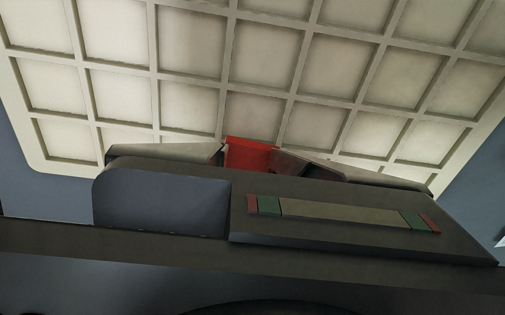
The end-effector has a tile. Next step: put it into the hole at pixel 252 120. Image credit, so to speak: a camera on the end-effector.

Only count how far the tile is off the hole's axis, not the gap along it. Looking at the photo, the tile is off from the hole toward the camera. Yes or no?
No
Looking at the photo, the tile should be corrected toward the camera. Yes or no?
Yes
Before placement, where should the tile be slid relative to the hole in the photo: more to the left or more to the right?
It should be slid more to the right.
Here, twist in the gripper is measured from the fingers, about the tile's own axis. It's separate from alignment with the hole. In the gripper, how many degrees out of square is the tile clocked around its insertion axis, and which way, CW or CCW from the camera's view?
6° CW
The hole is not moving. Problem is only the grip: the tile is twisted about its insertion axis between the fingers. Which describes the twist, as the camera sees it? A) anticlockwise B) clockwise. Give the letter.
B
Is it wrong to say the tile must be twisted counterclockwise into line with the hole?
No
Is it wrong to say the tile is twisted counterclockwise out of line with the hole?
Yes
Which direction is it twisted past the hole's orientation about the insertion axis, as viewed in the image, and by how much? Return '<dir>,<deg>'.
clockwise,6
